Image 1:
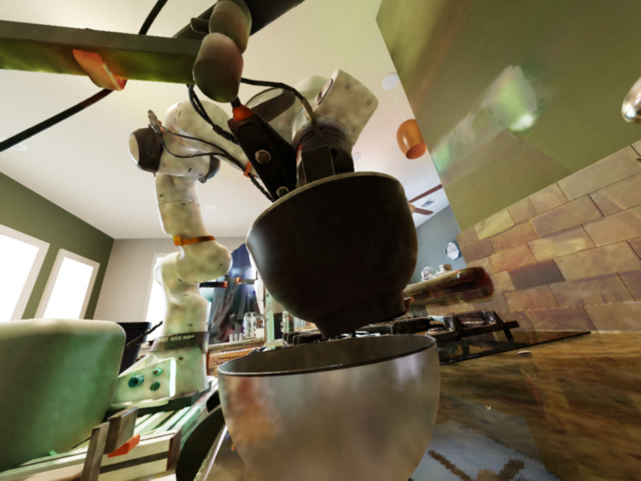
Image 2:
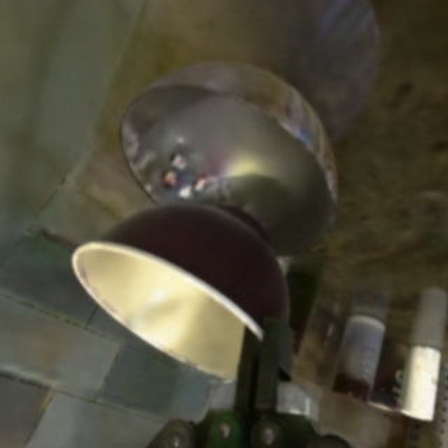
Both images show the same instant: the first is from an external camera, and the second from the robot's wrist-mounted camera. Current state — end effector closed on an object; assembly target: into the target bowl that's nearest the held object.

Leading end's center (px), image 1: x=364, y=324
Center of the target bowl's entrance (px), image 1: x=327, y=348
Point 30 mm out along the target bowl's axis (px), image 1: x=321, y=298
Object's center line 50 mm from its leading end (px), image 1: x=336, y=250
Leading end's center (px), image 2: x=234, y=238
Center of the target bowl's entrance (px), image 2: x=225, y=195
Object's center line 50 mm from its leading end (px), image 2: x=192, y=301
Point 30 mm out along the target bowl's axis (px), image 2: x=205, y=239
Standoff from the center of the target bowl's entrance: 11 mm
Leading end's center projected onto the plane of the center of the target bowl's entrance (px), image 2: x=240, y=224
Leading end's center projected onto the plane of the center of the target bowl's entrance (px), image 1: x=368, y=344
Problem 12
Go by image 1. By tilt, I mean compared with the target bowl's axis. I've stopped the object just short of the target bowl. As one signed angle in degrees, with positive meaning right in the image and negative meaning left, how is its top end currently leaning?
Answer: -12°
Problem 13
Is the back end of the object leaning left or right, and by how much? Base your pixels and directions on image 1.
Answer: Left, 12°
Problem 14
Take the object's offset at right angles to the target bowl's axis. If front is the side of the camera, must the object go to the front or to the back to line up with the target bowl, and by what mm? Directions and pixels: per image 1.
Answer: To the back, 6 mm.
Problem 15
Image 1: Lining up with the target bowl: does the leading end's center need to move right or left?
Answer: Left
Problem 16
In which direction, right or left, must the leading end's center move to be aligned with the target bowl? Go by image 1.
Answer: Left
